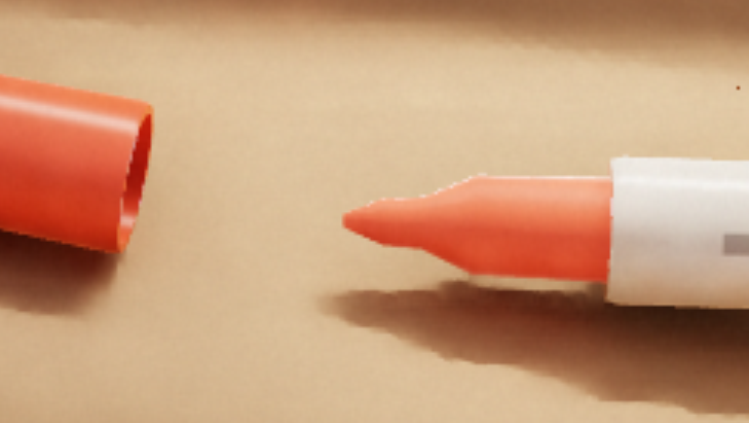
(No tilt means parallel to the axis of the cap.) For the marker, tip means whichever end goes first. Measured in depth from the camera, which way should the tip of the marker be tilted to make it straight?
Away from the camera
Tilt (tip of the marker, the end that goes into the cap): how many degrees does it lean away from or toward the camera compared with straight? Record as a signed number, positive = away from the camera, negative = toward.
-3.6°
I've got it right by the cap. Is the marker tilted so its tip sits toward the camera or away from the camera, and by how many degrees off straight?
Tip toward the camera, 3.6°
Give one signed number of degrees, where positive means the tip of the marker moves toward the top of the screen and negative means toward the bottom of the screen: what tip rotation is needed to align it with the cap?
9.2
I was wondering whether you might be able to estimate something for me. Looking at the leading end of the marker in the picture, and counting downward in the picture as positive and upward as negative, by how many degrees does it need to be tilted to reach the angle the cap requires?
-9.2°
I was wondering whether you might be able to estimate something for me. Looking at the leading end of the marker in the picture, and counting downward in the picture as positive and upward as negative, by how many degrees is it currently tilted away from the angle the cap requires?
+9.2°
